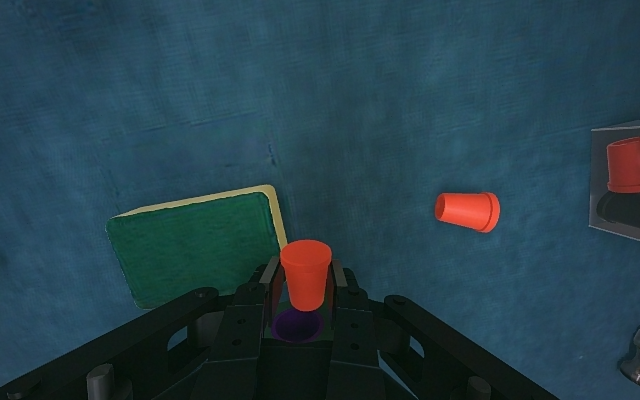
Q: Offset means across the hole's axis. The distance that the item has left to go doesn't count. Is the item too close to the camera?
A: No.

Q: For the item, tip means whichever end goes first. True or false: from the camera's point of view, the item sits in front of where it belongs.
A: False

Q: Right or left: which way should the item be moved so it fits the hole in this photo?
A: left

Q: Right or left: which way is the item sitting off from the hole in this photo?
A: right

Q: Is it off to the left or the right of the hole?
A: right

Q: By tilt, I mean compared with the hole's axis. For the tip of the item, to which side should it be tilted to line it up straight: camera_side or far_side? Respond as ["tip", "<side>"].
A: ["tip", "camera_side"]
